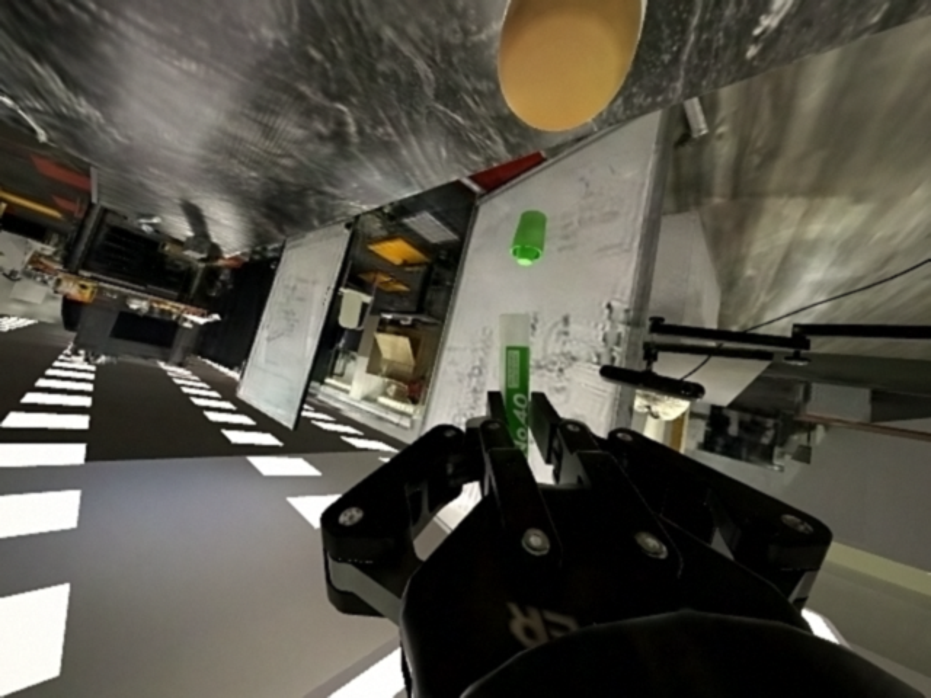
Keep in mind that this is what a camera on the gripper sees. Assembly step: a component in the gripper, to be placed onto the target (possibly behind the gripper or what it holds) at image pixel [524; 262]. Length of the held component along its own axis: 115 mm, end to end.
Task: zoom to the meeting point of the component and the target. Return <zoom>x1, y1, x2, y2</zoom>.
<zoom>450, 230, 600, 380</zoom>
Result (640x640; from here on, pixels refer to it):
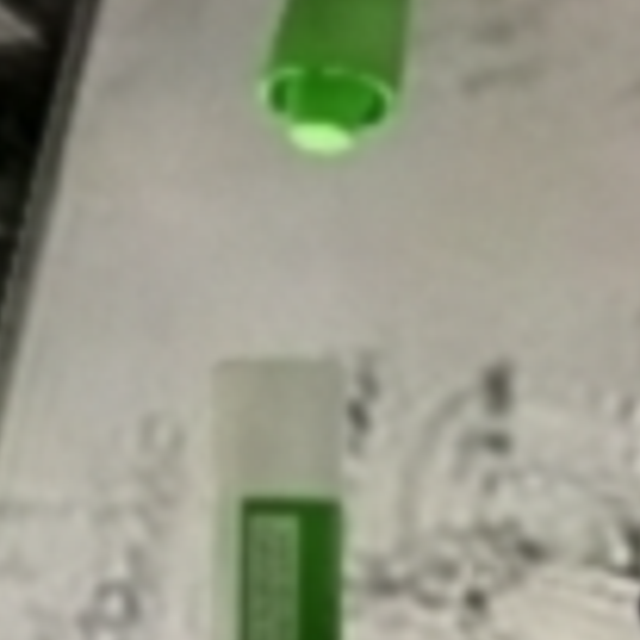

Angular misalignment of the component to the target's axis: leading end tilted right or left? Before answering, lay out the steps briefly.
Leading end at [279, 367]
30 mm back along its center line: [276, 589]
If it were straight, that would be at [233, 583]
The difference has a component of 42.9 px right
At about 7.61 px/mm, that's 42.9 / 7.61 = 5.6 mm
Its back end leans asin(5.6 / 30) = 11° that way, so its leading end points left
Answer: Left

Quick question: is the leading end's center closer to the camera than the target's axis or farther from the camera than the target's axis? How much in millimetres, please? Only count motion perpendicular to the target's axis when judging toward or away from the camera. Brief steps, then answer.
Leading end at [279, 367], target at [320, 138]
Gap along the axis ≈ 31.9 mm
Pushed straight on, it lands at [324, 147]
Its miss has a component of 7.9 px farther from the camera
Scale that way ≈ 3.26 px/mm
Offset = 7.9 / 3.26 = 2.4 mm
Answer: Farther, 2.4 mm
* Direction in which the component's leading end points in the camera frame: [0.02, -1.00, 0.06]
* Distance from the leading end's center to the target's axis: 2.6 mm
